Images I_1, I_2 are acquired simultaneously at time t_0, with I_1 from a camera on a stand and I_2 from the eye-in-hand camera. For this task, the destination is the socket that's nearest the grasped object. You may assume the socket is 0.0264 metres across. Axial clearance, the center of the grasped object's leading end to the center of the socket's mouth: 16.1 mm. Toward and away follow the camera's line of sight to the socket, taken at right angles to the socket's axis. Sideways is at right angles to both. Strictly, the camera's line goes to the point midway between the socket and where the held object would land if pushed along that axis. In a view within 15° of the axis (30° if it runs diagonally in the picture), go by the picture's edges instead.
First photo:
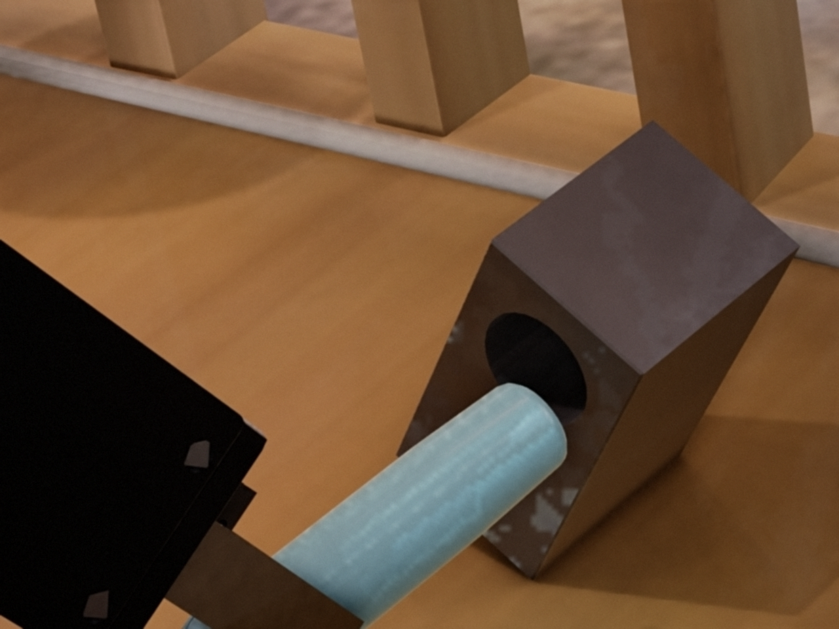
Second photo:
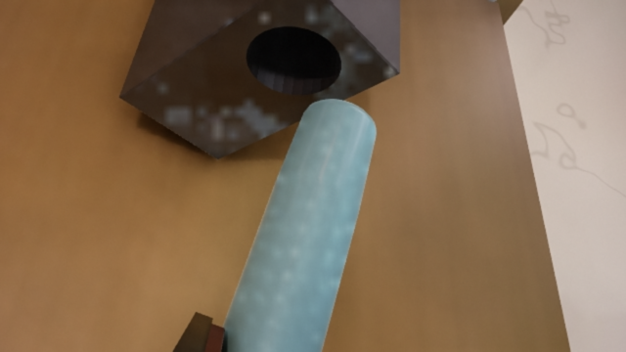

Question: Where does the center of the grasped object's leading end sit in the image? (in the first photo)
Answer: (538, 418)
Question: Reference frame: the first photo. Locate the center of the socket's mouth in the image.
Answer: (535, 369)
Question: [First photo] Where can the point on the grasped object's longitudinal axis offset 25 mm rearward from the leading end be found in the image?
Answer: (446, 491)
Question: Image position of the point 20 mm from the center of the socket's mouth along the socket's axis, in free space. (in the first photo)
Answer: (472, 419)
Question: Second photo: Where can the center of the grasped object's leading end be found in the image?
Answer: (342, 117)
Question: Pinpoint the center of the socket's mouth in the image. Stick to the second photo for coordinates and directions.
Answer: (293, 63)
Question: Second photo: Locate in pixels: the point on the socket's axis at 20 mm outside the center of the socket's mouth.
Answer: (285, 120)
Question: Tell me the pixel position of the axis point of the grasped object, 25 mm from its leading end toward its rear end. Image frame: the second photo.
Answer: (315, 200)
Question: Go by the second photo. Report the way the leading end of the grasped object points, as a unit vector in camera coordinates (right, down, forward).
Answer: [0.28, -0.85, 0.44]
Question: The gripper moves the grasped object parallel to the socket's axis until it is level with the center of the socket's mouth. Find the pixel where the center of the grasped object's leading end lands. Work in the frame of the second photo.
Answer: (345, 72)
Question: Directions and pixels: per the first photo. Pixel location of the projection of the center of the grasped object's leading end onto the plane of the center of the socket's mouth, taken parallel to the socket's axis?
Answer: (589, 377)
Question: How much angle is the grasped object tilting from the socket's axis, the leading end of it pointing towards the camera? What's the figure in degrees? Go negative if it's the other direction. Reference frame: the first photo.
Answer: +12
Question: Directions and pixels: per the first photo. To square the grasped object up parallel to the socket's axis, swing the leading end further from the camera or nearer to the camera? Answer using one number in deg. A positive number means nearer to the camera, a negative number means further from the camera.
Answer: -12
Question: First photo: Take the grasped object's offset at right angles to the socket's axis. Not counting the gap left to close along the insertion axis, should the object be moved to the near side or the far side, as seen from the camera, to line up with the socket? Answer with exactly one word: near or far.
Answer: far
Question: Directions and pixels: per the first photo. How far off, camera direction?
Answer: 12.3 mm too close to the camera.
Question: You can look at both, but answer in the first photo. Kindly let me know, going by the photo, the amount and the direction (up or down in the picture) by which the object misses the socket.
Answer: Down, 8.0 mm
